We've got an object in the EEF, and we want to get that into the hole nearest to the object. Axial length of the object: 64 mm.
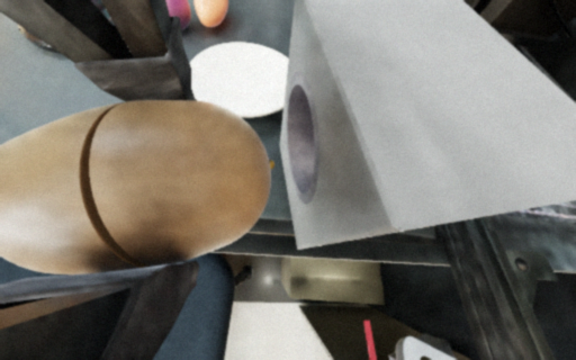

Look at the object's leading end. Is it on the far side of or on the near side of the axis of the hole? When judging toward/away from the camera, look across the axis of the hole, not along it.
near side

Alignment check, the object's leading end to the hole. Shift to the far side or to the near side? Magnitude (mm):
far side, 23.7 mm

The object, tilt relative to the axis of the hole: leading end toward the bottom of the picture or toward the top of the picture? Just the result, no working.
up

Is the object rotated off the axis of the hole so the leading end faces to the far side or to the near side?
near side

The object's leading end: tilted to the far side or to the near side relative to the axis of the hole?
near side

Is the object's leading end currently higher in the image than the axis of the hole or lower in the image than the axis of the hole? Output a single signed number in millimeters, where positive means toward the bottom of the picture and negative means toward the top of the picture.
+7.3

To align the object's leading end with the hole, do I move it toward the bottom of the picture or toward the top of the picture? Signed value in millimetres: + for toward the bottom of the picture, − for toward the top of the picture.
-7.3
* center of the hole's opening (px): [297, 141]
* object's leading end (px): [274, 163]
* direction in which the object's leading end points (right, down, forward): [0.98, -0.19, 0.09]
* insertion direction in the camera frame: [0.98, -0.11, 0.16]
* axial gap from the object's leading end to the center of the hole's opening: 13.5 mm
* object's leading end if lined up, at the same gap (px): [267, 144]
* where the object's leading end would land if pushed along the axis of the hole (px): [315, 160]
